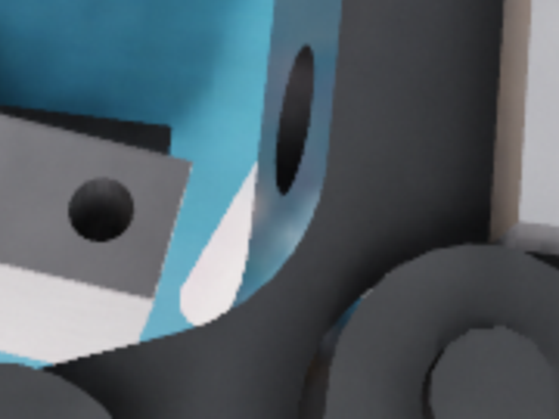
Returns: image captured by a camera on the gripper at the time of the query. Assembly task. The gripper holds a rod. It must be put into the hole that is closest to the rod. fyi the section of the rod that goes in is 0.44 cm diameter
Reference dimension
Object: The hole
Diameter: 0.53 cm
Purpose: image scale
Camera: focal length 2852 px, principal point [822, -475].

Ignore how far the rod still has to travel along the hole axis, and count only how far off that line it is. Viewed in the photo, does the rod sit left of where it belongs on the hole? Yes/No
No
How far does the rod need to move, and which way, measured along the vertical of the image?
11.5 mm toward the top
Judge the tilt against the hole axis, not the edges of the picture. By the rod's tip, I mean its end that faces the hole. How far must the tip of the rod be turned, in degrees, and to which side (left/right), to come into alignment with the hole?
7 degrees, right
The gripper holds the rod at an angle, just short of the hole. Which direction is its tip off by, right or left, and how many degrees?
Left, 7 degrees
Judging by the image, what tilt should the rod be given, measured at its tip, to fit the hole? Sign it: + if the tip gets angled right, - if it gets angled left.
7°
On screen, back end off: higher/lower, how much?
Higher, 12°
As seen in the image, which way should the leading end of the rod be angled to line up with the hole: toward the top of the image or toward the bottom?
top
